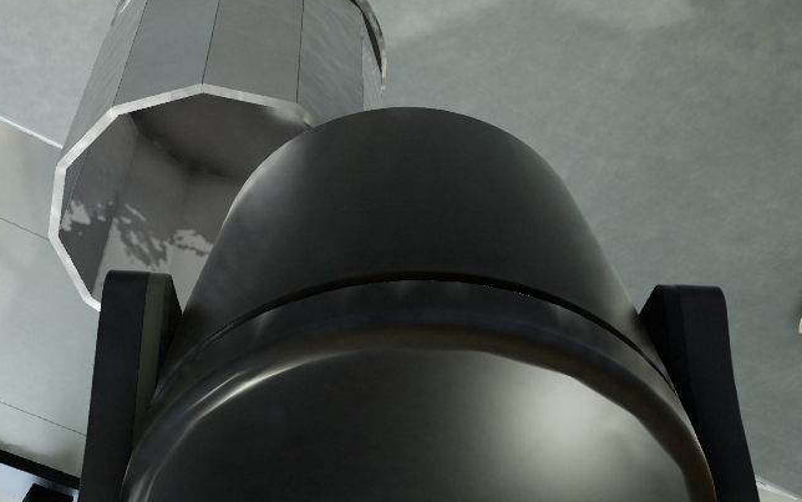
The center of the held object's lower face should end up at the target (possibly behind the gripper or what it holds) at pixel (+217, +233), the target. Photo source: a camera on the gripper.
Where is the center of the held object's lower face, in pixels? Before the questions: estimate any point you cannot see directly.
[402, 267]

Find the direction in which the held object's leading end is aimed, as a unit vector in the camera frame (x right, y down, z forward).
[-0.01, -0.52, 0.85]

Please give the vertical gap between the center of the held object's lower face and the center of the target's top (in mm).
10.7

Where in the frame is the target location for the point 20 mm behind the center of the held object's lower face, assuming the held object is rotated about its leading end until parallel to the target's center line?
[408, 369]

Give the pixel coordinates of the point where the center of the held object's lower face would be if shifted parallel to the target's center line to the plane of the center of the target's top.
[399, 221]

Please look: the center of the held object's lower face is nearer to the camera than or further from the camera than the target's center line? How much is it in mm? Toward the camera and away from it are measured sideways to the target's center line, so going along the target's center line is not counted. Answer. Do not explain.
3.8 mm nearer

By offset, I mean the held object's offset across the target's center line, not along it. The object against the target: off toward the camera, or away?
toward the camera

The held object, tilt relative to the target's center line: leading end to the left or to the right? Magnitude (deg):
0°

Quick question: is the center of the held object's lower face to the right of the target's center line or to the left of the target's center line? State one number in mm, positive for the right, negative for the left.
+26.3

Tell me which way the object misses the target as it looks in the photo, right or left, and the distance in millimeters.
Right, 26.3 millimeters

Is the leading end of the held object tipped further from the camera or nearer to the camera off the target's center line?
Further

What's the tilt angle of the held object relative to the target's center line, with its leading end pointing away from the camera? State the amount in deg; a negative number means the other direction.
+4
